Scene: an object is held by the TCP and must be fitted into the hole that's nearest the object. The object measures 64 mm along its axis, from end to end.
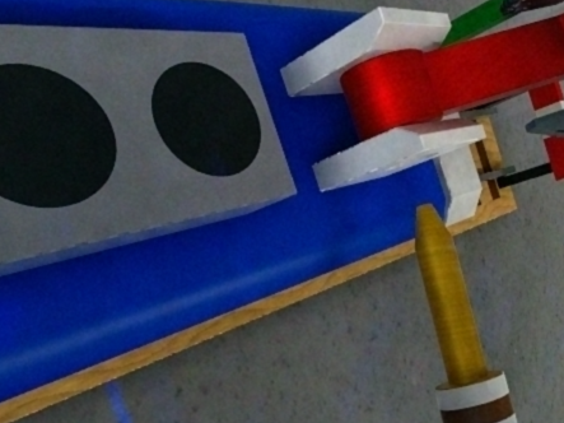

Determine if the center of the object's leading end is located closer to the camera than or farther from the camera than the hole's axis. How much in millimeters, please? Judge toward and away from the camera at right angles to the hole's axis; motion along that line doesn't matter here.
Hard to tell from this view: somewhere between 18.0 mm closer and 1.0 mm farther. A closer look or another angle would help.
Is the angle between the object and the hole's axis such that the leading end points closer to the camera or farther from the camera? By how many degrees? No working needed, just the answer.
farther, 11°
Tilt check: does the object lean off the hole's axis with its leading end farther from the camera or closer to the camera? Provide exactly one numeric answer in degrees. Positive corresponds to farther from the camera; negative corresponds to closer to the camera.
11
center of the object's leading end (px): (424, 205)
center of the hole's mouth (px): (412, 160)
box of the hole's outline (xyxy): [389, 153, 435, 167]
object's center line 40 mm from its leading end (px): (474, 402)
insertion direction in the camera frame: [-0.29, -0.95, -0.07]
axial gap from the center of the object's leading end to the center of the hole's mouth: 9.5 mm
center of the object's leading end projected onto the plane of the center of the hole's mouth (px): (410, 160)
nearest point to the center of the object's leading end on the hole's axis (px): (426, 205)
